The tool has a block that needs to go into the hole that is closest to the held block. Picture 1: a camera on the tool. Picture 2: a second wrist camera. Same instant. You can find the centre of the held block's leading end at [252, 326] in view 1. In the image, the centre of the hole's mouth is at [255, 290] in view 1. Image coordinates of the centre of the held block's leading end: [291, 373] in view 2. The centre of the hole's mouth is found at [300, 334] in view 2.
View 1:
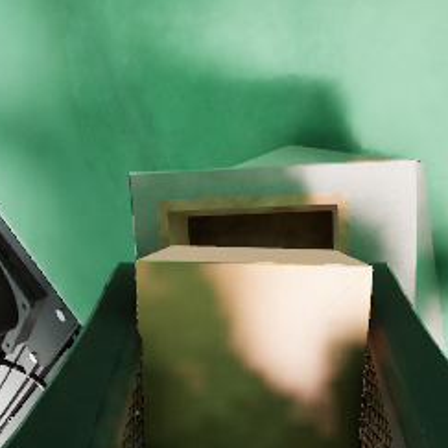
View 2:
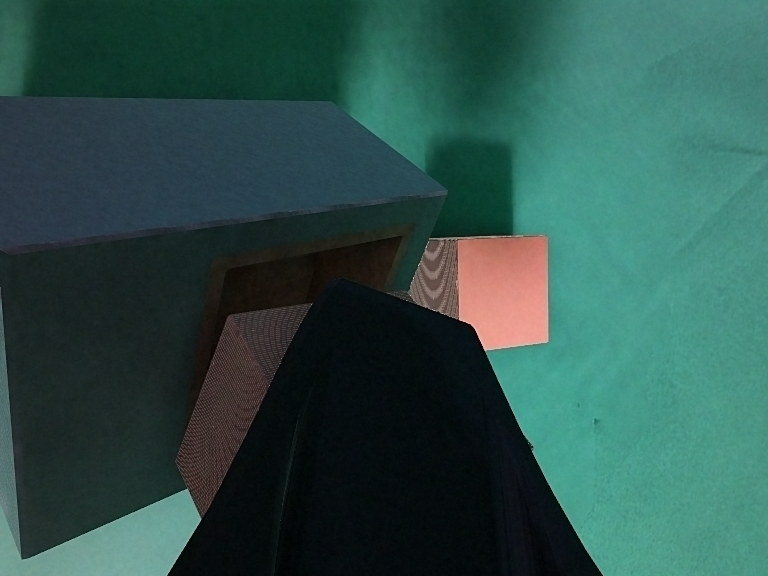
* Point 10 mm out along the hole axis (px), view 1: [250, 294]
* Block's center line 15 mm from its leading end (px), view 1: [253, 346]
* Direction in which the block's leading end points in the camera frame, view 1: [-0.04, -0.25, 0.97]
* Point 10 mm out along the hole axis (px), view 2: [336, 375]
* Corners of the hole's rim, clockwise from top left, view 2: [225, 269], [403, 235], [349, 376], [194, 436]
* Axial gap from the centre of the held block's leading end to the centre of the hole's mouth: 6.9 mm
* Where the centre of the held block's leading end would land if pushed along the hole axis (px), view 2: [267, 343]
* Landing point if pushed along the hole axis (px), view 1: [256, 321]
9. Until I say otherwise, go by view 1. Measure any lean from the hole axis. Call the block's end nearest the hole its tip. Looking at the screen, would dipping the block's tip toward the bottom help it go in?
Yes
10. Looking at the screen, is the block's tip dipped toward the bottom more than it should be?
No
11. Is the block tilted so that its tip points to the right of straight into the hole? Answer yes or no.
no
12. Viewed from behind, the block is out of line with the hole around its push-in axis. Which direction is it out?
Clockwise
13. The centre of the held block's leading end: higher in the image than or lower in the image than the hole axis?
Lower
